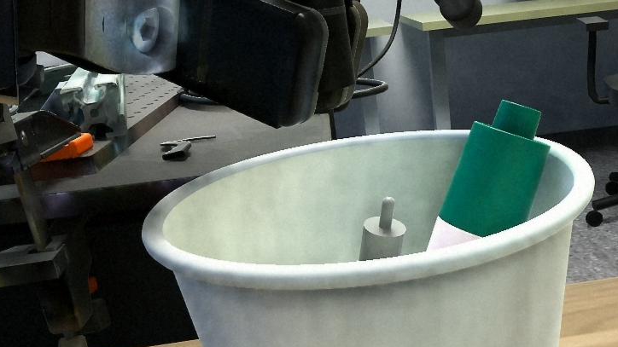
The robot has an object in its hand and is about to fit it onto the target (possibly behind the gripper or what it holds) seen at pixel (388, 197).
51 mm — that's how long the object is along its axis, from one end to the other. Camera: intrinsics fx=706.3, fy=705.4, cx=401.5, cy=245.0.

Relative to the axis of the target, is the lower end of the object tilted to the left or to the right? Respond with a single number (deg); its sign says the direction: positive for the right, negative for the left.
+1
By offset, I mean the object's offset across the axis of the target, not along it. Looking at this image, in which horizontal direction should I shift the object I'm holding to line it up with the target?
To the right.
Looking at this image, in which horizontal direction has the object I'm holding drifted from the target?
To the left.
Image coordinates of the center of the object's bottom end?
[323, 86]
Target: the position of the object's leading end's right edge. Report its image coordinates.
[355, 82]
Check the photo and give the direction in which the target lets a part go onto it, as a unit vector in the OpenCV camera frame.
[0.10, 0.93, 0.35]
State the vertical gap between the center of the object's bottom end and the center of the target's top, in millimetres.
24
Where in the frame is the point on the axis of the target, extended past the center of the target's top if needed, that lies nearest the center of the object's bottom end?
[375, 80]
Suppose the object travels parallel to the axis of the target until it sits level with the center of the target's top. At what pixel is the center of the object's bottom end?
[340, 204]
